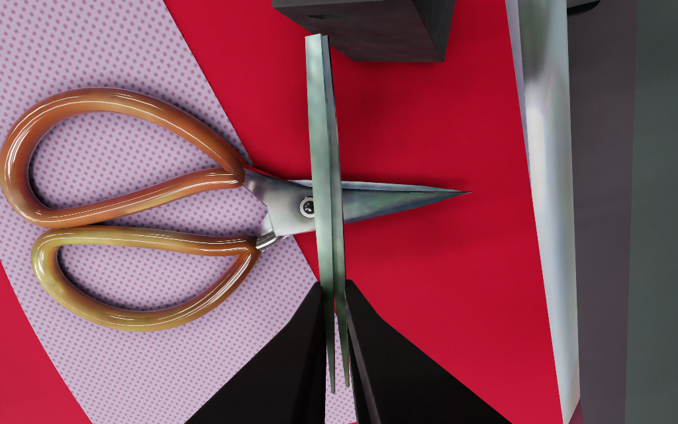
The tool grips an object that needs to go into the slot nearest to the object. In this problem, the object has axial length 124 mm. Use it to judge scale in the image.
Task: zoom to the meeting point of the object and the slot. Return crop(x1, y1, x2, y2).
crop(230, 0, 400, 170)
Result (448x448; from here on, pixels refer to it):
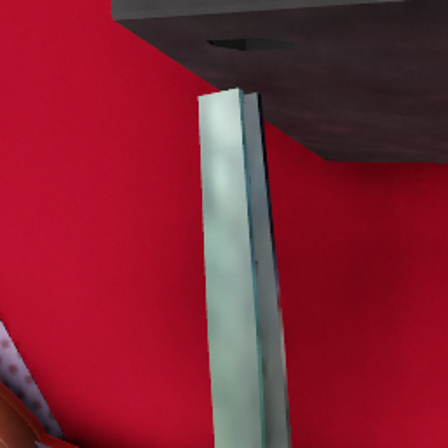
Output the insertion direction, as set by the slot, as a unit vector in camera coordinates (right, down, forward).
[0.11, -0.96, -0.26]
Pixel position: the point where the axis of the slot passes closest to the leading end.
(249, 96)
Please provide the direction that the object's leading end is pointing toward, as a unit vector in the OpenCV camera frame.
[-0.06, -0.97, -0.24]
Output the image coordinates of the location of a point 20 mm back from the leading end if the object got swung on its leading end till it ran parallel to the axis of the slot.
(213, 286)
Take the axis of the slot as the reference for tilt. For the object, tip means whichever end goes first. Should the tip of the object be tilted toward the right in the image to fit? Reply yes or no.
yes
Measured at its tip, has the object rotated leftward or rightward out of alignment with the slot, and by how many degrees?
Leftward, 9.4°
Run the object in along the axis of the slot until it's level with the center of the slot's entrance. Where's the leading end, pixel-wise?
(233, 40)
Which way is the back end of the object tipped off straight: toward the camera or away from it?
The back end is tipped toward the camera.
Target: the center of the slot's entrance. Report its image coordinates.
(254, 44)
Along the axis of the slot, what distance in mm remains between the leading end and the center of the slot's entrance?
5.0 mm
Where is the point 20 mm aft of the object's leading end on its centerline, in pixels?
(242, 286)
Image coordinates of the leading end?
(229, 92)
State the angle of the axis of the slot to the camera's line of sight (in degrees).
72.5°
